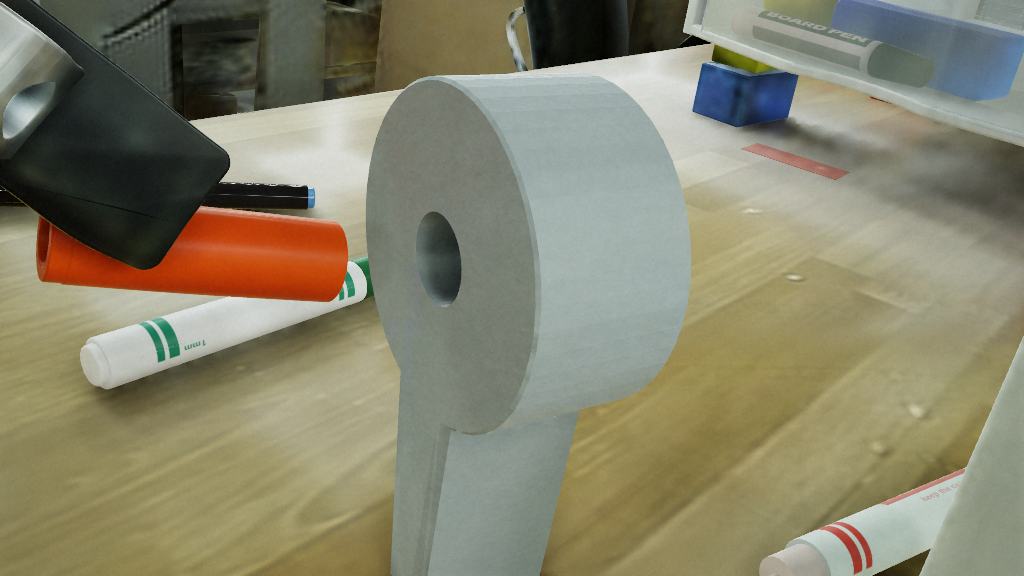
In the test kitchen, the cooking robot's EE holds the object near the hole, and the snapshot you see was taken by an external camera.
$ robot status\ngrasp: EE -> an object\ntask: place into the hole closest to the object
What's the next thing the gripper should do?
Tilt the object's rear end 11 degrees toward the bottom of the picture and 4 degrees away from the viewer, pivoting on its leading end. Move the object 0.2 cm toward the bottom of the picture and 0.9 cm toward the viewer. Then guide it straight in.
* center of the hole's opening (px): (437, 259)
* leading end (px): (330, 261)
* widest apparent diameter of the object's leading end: 82 px
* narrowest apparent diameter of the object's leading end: 34 px
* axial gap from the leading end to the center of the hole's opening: 1.6 cm
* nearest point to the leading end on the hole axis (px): (352, 271)
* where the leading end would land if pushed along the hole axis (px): (413, 250)
